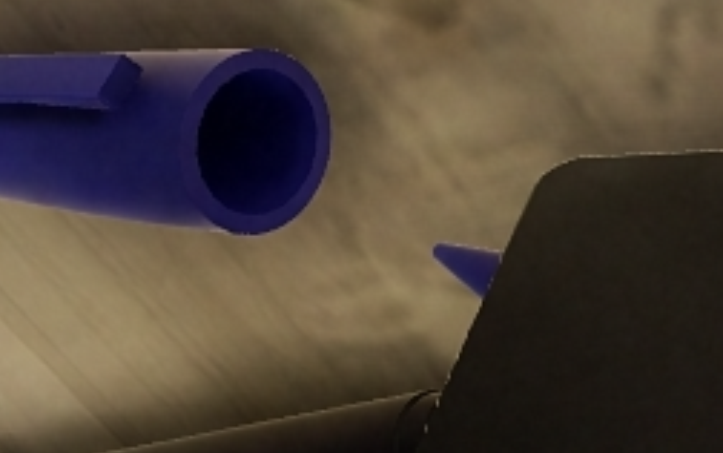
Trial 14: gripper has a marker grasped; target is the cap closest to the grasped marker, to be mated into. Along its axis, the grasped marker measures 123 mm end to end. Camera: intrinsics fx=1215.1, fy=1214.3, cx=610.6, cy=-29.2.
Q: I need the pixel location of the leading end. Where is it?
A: [437, 250]
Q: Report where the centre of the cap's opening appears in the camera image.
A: [259, 141]
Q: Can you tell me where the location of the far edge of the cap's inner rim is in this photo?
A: [316, 148]
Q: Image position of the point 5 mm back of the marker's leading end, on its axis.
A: [489, 273]
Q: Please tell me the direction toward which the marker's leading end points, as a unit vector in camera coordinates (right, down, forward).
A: [-0.73, -0.13, 0.67]
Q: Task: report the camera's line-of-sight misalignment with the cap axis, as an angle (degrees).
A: 38°
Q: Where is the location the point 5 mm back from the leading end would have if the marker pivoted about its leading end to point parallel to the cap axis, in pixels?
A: [496, 257]
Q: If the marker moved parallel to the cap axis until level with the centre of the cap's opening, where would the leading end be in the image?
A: [338, 238]
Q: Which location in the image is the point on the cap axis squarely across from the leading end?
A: [359, 146]
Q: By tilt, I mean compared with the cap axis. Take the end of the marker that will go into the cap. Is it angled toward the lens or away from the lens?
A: Away from the lens
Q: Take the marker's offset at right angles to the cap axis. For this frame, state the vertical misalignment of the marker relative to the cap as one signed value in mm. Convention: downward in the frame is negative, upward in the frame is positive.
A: -5.8 mm
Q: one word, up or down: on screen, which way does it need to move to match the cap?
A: up
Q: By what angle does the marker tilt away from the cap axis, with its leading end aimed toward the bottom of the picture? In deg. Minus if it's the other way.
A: -12
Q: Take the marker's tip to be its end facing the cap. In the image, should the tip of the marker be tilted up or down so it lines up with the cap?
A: down
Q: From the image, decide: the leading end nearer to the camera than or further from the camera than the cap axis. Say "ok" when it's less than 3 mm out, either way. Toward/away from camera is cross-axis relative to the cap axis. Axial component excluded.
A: further
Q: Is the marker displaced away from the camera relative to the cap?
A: Yes
